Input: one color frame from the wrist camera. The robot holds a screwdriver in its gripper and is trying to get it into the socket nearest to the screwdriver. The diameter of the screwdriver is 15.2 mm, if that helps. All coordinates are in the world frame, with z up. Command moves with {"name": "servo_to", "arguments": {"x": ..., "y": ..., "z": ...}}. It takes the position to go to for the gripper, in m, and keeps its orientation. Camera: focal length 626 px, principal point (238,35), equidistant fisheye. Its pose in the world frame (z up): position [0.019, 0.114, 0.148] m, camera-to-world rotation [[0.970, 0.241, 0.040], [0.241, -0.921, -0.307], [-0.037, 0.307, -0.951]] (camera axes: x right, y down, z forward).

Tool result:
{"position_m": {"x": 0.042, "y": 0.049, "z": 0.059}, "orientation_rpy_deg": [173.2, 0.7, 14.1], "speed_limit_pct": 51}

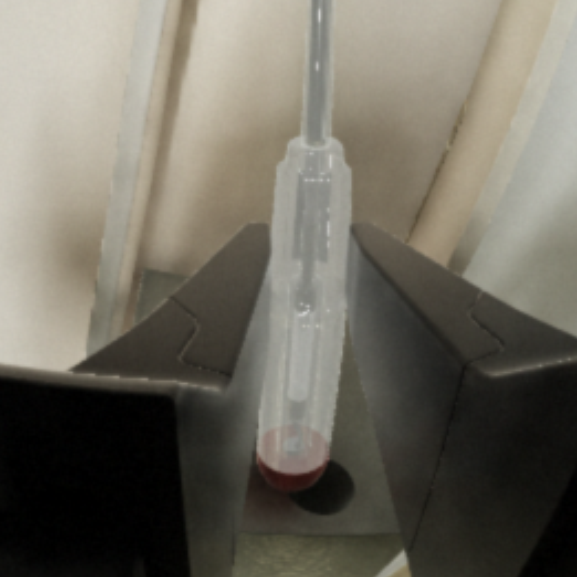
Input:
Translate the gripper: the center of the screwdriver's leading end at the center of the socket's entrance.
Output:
{"name": "servo_to", "arguments": {"x": 0.050, "y": 0.046, "z": 0.059}}
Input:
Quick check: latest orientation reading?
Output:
[173.2, 0.7, 14.1]
